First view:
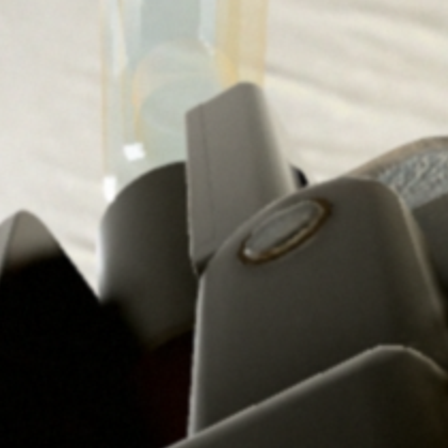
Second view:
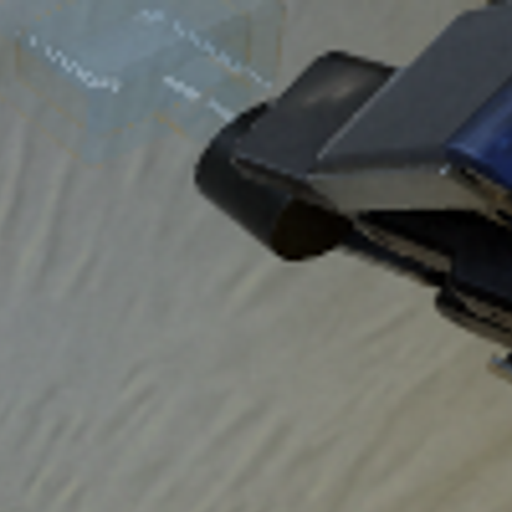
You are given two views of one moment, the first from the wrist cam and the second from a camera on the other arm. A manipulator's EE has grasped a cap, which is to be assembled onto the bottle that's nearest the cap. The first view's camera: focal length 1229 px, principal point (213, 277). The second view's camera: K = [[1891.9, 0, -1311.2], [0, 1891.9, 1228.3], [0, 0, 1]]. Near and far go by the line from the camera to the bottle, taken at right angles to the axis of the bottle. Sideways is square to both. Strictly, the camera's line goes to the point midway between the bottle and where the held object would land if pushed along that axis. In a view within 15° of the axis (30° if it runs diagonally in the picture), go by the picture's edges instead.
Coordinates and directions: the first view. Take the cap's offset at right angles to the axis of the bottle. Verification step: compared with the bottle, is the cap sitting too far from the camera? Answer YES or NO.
YES
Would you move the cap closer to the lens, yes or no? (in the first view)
Yes
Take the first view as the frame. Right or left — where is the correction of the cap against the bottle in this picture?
Right
